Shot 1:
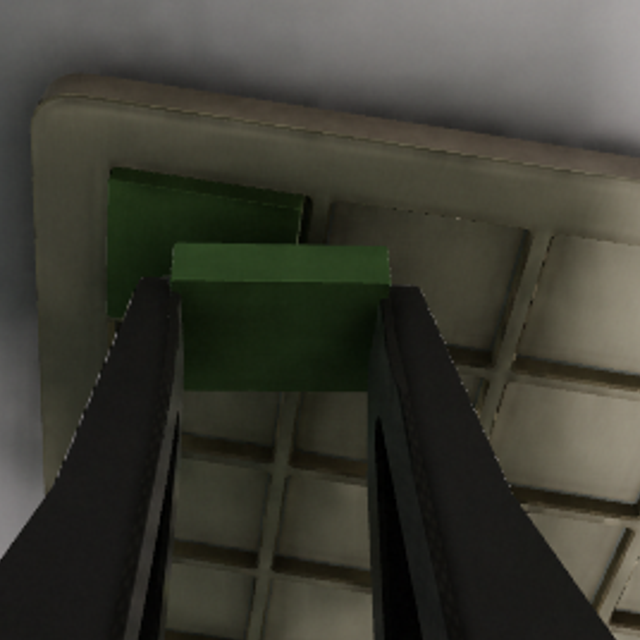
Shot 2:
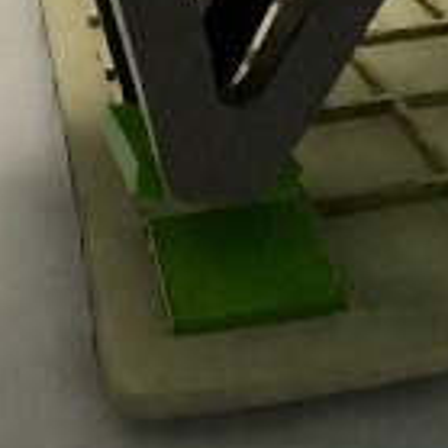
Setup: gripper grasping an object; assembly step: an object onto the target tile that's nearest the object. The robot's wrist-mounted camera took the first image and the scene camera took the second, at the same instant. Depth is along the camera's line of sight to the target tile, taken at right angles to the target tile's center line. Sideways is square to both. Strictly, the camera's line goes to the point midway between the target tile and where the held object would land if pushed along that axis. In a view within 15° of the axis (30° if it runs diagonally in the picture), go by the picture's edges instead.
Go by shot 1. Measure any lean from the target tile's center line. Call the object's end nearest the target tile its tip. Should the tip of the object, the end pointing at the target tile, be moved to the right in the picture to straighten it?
Yes
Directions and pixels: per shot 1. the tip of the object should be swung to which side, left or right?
right
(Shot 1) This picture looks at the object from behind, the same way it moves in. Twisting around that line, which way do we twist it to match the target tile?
Clockwise.
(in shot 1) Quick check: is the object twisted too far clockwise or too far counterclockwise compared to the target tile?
counterclockwise
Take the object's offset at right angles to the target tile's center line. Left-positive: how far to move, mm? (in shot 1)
11.1 mm
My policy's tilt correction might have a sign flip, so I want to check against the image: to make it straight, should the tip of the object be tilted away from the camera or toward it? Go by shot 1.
The tip should be tilted away from the camera.
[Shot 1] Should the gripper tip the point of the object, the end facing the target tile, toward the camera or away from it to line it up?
Away from it
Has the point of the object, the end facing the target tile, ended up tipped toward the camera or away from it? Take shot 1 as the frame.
Toward the camera
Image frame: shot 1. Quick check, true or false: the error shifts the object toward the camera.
True
